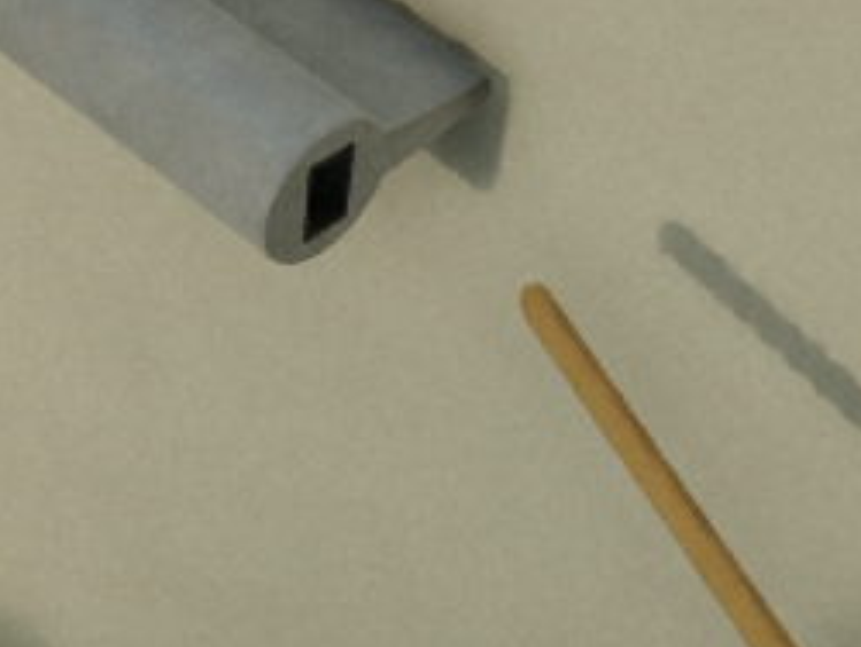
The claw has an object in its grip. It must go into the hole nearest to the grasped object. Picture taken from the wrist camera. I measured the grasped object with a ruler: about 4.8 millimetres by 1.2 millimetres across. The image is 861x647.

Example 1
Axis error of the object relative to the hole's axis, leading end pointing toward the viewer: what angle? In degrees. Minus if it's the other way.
-6
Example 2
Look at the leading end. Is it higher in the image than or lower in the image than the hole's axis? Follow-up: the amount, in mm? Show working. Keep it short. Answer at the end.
Leading end at [525, 288], hole at [328, 193]
Gap along the axis ≈ 22.1 mm
Pushed straight in, it lands at [350, 161]
Its miss has a component of 39.0 px toward the top of the picture
Scale that way ≈ 10.22 px/mm
Offset = 39.0 / 10.22 = 3.8 mm
Final answer: Higher, 3.8 mm
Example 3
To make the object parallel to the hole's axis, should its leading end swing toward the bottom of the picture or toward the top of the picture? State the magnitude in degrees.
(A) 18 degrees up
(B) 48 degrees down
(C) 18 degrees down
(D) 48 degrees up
C
